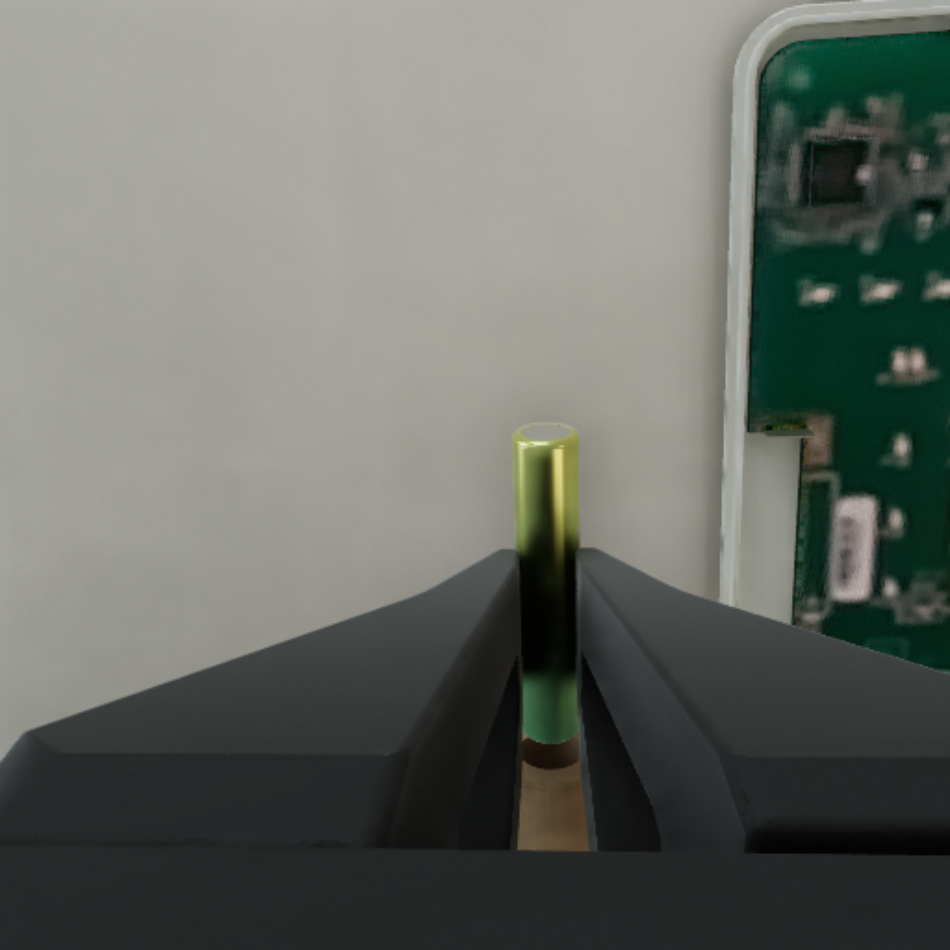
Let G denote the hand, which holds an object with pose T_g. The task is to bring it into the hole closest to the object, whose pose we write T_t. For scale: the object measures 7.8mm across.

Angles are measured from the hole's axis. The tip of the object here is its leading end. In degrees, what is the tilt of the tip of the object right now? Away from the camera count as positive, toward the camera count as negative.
+5°
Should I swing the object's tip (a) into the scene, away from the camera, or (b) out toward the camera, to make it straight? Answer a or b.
b
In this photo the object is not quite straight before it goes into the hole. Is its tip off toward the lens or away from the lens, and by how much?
Away from the lens, 5°
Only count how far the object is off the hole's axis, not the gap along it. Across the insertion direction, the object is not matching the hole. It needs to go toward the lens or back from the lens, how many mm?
Back from the lens, 5 mm.
